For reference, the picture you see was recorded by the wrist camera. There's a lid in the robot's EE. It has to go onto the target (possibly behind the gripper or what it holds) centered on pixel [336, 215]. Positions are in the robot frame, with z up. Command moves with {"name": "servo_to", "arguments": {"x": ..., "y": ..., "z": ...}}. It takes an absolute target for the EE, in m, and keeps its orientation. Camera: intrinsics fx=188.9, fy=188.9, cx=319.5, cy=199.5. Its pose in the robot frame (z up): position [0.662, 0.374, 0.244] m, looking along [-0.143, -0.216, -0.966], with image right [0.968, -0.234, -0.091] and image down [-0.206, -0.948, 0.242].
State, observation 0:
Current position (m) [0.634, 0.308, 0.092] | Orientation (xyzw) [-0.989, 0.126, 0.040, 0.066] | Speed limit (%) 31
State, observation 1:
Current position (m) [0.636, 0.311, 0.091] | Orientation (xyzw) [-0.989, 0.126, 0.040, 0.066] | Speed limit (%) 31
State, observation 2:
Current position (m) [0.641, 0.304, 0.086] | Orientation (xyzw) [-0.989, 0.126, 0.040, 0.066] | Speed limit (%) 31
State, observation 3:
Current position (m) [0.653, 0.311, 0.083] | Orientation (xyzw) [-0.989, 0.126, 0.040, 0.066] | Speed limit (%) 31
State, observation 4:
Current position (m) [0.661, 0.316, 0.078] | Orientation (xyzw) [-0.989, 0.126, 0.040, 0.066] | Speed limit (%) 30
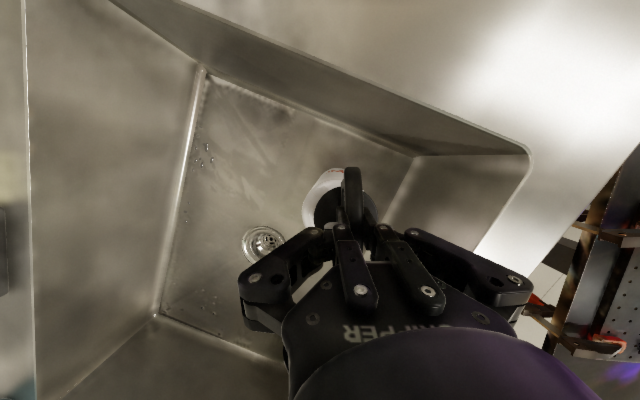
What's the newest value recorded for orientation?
[-0.989, 0.126, 0.040, 0.066]
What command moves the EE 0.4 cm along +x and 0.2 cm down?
{"name": "servo_to", "arguments": {"x": 0.665, "y": 0.316, "z": 0.076}}
